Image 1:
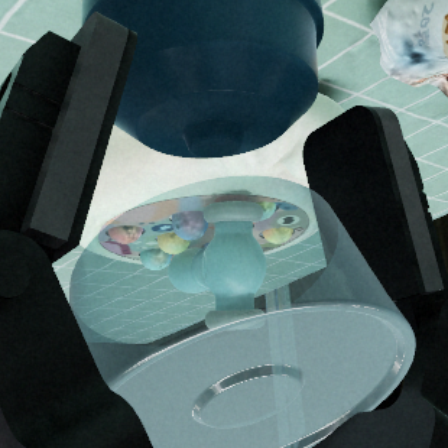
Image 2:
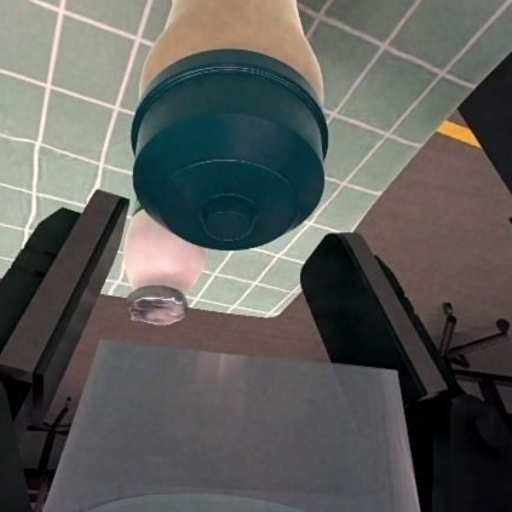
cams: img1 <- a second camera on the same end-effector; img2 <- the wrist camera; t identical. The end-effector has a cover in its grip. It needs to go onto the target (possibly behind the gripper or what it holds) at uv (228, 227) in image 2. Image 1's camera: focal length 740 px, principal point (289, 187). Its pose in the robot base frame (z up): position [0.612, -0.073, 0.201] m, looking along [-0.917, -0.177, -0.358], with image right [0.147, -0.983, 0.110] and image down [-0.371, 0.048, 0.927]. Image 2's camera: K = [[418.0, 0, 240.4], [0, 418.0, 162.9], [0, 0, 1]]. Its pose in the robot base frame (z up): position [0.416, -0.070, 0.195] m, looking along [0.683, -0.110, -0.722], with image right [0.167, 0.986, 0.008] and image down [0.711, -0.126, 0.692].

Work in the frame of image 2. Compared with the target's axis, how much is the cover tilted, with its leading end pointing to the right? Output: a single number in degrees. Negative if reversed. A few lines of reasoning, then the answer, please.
Leading end at (246, 354)
20 mm back along its center line: (234, 503)
If it were straight, that would be at (248, 508)
The difference has a component of 14.0 px to the left
At about 7.11 px/mm, that's 14.0 / 7.11 = 2.0 mm
Its back end leans asin(2.0 / 20) = 6° that way, so its leading end points to the right
Answer: 6
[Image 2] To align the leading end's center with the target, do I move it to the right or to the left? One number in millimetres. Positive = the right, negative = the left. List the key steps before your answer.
Leading end at (246, 354), target at (228, 227)
Gap along the axis ≈ 24.7 mm
Pushed straight on, it lands at (244, 234)
Its miss has a component of 15.7 px to the right
Scale that way ≈ 4.8 px/mm
Offset = 15.7 / 4.8 = 3.3 mm
Answer: -3.3
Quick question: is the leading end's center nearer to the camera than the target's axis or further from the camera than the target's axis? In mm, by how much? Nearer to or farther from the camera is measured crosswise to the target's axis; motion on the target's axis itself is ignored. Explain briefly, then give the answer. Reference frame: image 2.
Image 2: leading end at (246, 354), target at (228, 227)
Image 1: leading end at (210, 270), target at (214, 148)
Let g be the gap along the axis, d the offset away from image 2's camera, and s the offset to the right in image 2
s ≈ 3.3 mm
In image 2 it looks 21.1 mm out along the axis: 0.79 g + 0.61 d - 0.01 s = 21.1
In image 1 it looks 21.1 mm out along the axis: 0.91 g - 0.4 d - 0.11 s = 21.1
Solving: g = 24.7 mm, d = 2.6 mm
Answer: 2.6 mm further
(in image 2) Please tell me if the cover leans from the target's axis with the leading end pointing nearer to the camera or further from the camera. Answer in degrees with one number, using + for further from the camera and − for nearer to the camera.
-21
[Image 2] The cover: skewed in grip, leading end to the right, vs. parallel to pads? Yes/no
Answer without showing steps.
Yes
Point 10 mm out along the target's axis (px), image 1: (218, 197)
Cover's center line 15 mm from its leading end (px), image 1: (232, 343)
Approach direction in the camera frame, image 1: [-0.11, -0.93, 0.36]
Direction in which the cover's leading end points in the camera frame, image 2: [0.09, -0.90, 0.42]
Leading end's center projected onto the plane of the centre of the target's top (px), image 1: (200, 142)
